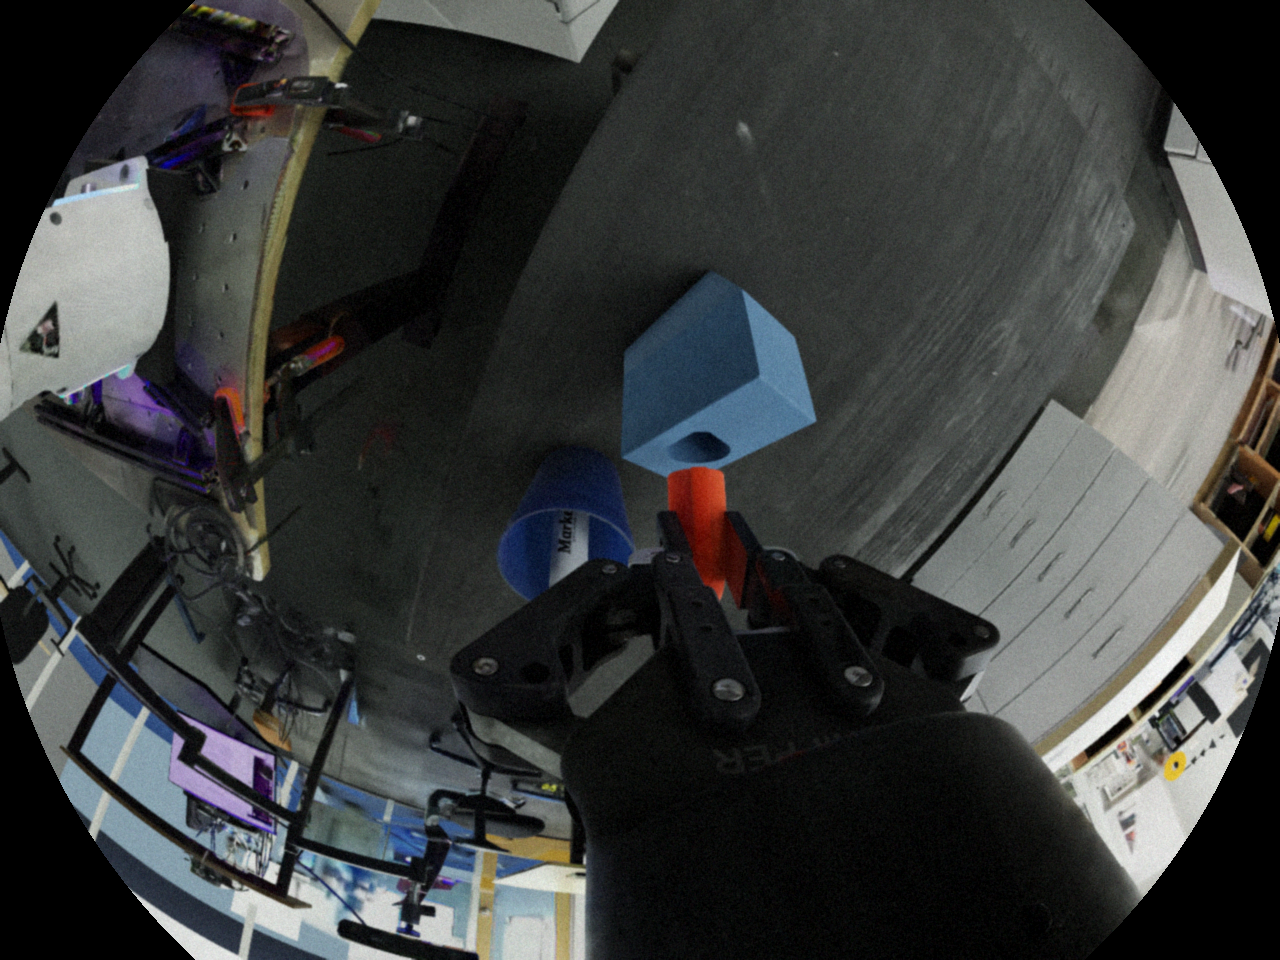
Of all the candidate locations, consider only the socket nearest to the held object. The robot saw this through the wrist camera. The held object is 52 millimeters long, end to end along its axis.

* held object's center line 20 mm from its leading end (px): [698, 522]
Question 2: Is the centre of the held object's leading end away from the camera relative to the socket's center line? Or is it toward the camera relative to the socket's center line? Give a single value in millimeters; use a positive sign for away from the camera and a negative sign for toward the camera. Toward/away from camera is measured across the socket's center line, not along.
-4
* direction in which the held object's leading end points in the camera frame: [-0.01, -0.93, 0.36]
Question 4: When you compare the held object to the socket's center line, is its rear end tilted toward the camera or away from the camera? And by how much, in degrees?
away, 6.9°
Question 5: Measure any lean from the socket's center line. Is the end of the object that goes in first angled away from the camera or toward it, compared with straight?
toward
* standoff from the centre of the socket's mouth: 14 mm
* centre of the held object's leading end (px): [695, 474]
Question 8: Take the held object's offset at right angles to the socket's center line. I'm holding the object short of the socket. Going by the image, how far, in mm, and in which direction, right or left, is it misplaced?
2 mm, left
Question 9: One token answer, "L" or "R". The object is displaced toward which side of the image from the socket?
L
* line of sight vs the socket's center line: 58.6°
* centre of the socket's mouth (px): [698, 450]
